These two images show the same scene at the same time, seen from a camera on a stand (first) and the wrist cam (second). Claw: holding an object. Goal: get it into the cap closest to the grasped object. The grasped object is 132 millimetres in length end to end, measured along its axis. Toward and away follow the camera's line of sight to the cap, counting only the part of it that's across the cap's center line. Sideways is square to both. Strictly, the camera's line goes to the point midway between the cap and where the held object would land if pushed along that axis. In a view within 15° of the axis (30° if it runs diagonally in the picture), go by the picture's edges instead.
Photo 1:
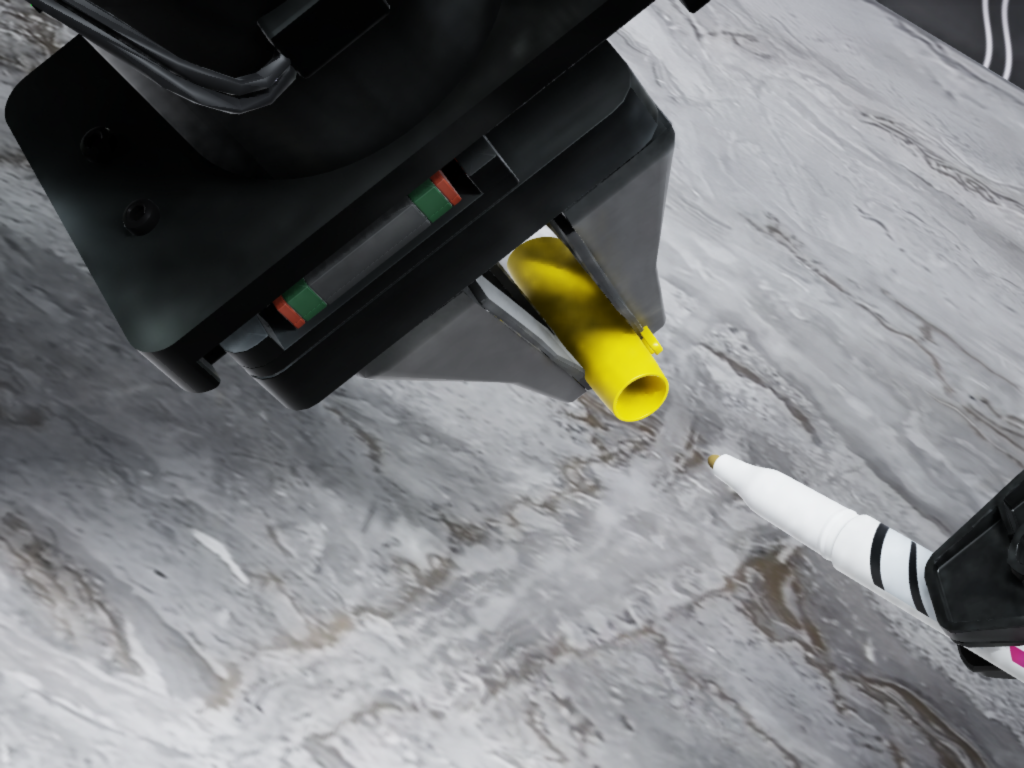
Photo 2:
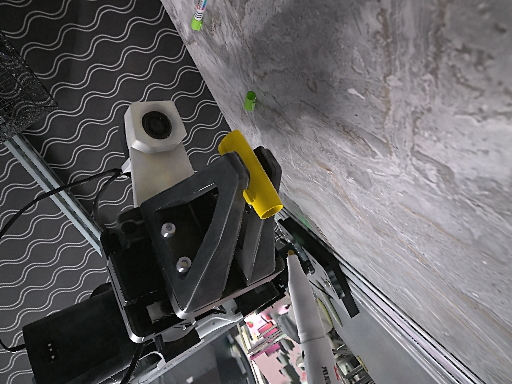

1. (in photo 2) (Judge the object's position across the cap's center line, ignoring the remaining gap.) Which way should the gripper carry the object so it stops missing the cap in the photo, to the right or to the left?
It should carry it to the right.

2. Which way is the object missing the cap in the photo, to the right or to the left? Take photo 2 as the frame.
It's missing it to the left.

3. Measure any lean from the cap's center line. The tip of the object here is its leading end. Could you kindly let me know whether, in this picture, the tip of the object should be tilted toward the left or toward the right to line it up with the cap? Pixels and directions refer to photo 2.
The tip should be tilted toward the left.

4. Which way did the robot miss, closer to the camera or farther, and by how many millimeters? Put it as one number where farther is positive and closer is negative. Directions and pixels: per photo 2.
-3 mm

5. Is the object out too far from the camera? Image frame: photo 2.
No

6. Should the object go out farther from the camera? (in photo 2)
Yes

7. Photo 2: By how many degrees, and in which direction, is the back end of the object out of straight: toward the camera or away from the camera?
11.4°, toward the camera

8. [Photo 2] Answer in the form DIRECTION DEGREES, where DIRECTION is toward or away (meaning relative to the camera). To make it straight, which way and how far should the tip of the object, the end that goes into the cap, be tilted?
toward 11.4
